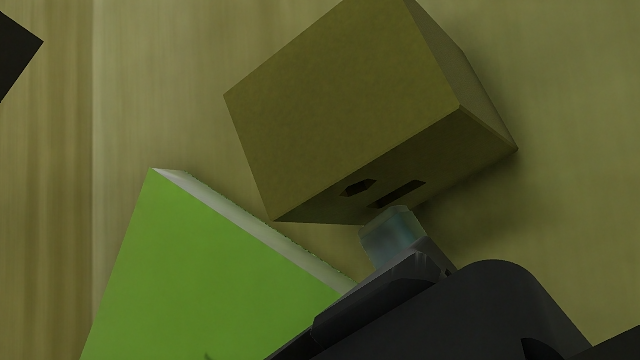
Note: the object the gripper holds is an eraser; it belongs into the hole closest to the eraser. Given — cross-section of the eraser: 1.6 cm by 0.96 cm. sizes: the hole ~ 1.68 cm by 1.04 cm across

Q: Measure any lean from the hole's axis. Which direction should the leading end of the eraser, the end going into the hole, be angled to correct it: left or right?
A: right

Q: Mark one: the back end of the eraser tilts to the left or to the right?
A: right

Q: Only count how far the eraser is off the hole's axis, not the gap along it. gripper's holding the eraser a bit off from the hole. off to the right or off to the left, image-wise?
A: to the left

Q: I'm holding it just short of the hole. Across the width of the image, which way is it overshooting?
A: To the left.

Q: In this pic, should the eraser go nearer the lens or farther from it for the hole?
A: Nearer

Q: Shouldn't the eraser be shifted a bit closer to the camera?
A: Yes

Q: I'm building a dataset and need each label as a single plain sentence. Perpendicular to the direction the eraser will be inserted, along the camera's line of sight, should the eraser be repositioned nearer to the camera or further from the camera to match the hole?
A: It should be repositioned nearer to the camera.
